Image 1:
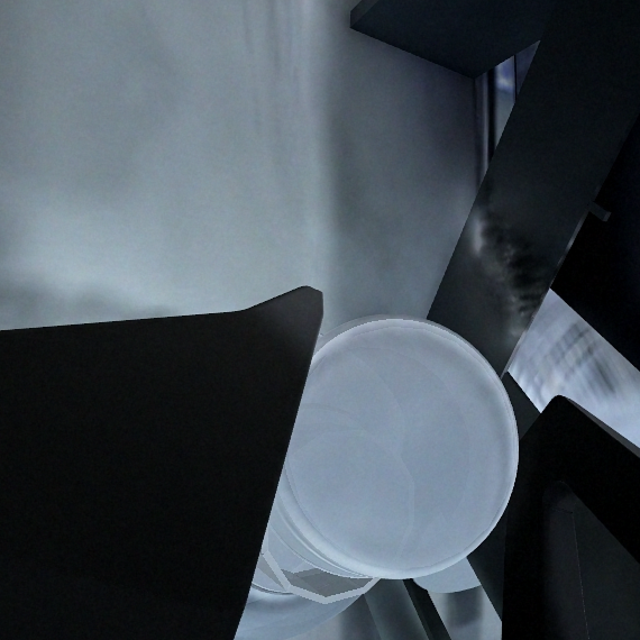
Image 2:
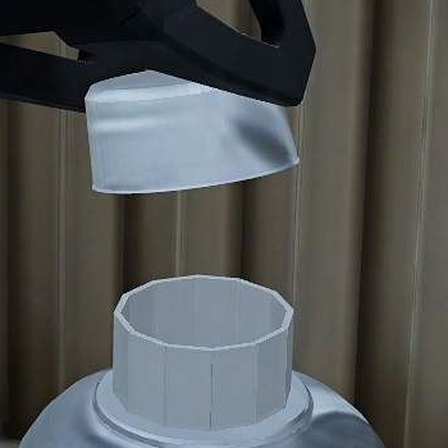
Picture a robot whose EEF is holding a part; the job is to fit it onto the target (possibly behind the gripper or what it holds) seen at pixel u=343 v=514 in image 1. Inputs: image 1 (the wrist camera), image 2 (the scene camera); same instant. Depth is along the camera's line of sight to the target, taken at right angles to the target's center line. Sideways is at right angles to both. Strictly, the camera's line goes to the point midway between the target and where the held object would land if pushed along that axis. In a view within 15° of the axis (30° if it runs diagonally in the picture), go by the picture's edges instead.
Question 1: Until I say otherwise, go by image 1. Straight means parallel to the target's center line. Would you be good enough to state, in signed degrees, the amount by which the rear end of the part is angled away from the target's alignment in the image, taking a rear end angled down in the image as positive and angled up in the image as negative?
-6°

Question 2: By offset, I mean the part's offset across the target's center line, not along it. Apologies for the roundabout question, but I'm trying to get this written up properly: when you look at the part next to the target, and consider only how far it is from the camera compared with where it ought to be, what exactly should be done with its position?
Move it farther from the camera

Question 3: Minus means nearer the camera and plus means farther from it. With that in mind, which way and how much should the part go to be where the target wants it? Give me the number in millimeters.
+11.7 mm

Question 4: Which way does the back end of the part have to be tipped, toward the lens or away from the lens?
Away from the lens

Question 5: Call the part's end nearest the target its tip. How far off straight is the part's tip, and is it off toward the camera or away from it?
15°, away from the camera

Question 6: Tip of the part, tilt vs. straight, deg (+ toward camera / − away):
-15°

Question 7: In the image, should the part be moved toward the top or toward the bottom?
Bottom

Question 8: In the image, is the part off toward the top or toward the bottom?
Top

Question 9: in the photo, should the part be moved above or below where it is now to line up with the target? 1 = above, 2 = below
2
